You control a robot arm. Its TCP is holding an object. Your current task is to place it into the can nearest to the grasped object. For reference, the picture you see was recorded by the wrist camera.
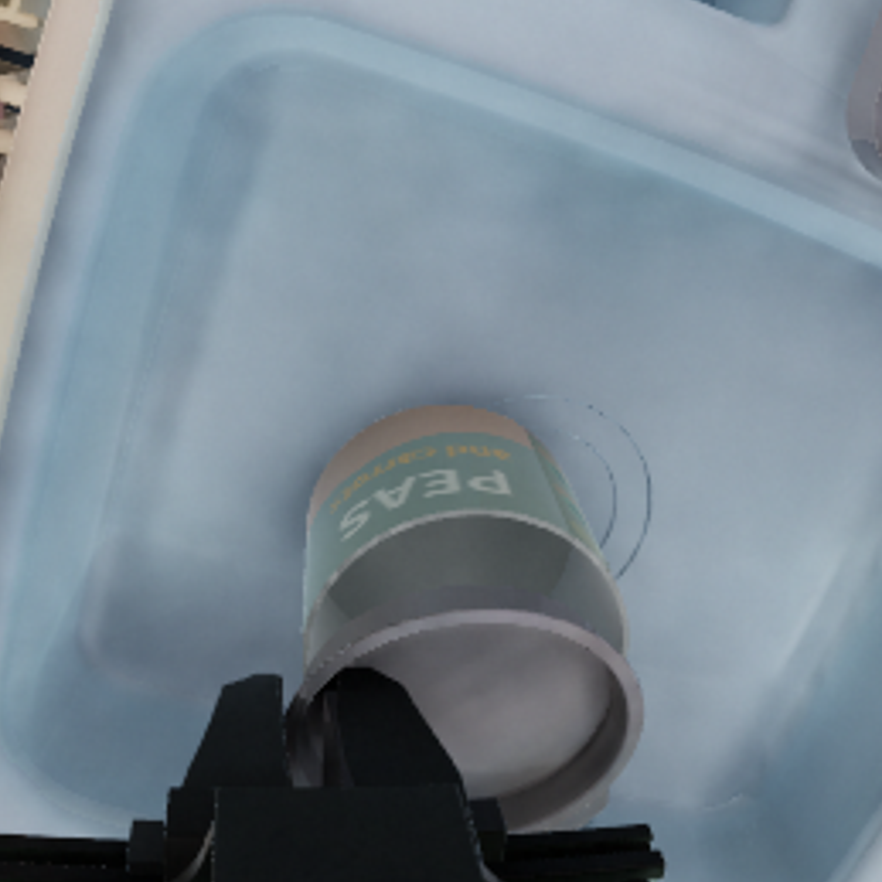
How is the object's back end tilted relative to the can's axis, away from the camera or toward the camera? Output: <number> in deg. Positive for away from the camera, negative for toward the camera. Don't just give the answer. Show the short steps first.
Leading end at (457, 703)
10 mm back along its center line: (464, 743)
If it were straight, that would be at (463, 735)
The difference has a component of 8.4 px away from the camera
At about 4.3 px/mm, that's 8.4 / 4.3 = 2.0 mm
Its back end leans asin(2.0 / 10) = 12° that way, so its leading end points toward the camera
So: +12
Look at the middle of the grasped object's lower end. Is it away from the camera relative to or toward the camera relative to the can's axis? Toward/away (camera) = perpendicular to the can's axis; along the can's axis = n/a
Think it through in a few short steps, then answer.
Leading end at (457, 703), can at (467, 657)
Gap along the axis ≈ 6.7 mm
Pushed straight in, it lands at (454, 683)
Its miss has a component of 22.7 px away from the camera
Scale that way ≈ 4.26 px/mm
Offset = 22.7 / 4.26 = 5.3 mm
So: away
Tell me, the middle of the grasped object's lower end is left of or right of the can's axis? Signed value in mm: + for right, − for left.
-3.4
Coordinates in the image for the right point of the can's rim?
(623, 626)
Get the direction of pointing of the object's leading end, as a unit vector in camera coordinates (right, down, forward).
[-0.13, -0.51, 0.85]
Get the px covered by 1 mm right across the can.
5.3
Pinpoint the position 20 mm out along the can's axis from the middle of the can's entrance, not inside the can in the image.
(480, 719)
